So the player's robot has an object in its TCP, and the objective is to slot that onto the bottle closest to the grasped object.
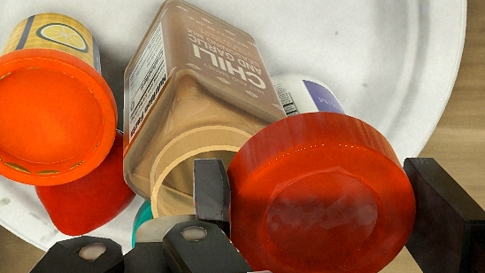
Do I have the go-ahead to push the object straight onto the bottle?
Not yet. Tilt the object's rear end 2.9° right, pivoting on its leading end. Shift the object 24.7 mm left and 9.3 mm away from the camera. Then guide it straight on.

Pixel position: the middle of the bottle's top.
[216, 201]

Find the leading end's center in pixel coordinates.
[311, 189]

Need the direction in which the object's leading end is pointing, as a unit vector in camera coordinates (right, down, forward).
[-0.04, -0.49, 0.87]

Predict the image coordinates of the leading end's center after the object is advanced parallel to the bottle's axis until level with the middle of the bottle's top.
[294, 149]

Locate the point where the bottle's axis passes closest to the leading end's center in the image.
[225, 245]
